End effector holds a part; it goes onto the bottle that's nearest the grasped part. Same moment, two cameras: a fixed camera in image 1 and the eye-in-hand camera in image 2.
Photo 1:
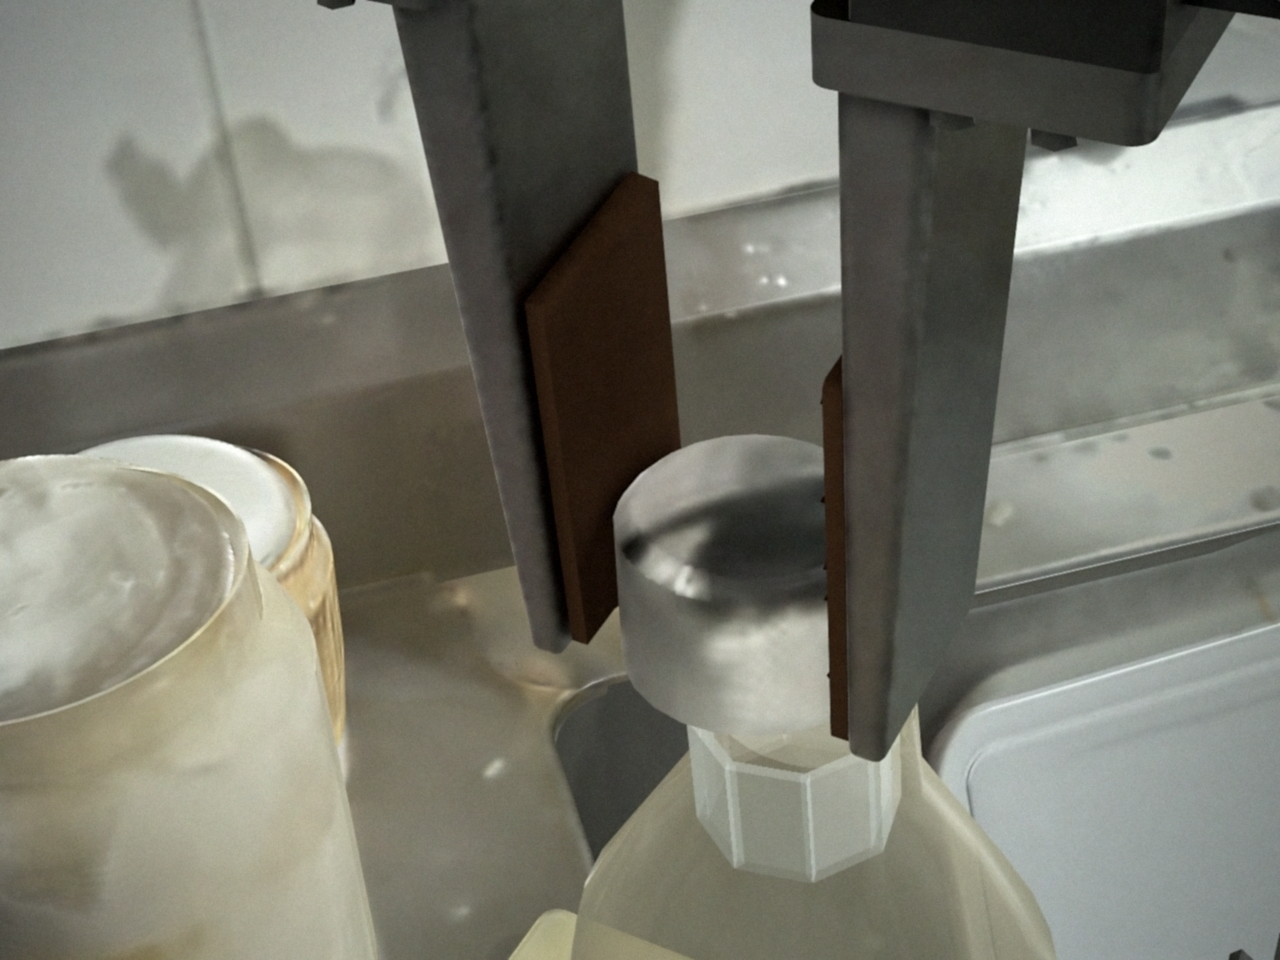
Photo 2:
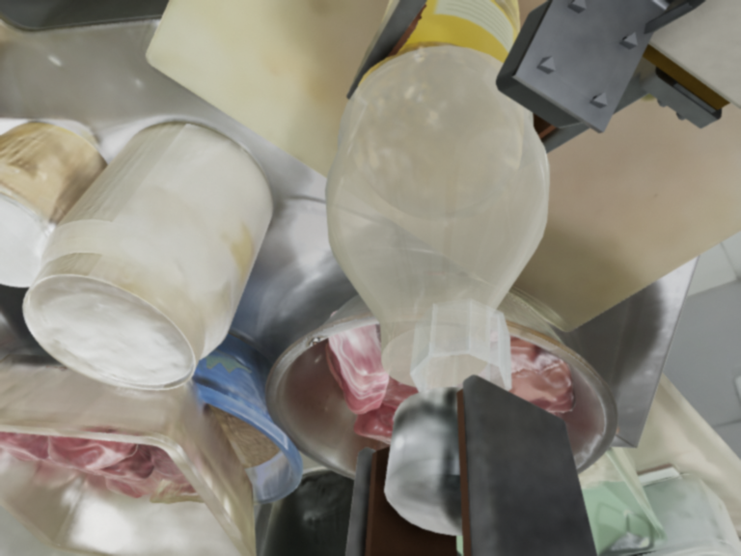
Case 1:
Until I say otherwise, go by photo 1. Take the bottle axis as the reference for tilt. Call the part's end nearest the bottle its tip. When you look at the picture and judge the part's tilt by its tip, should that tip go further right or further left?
The tip should go further right.

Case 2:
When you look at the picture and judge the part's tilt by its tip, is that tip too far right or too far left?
The tip is too far left.

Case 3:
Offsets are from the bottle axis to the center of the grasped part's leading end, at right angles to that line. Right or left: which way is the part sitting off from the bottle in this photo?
left

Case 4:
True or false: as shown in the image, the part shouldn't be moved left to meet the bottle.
True
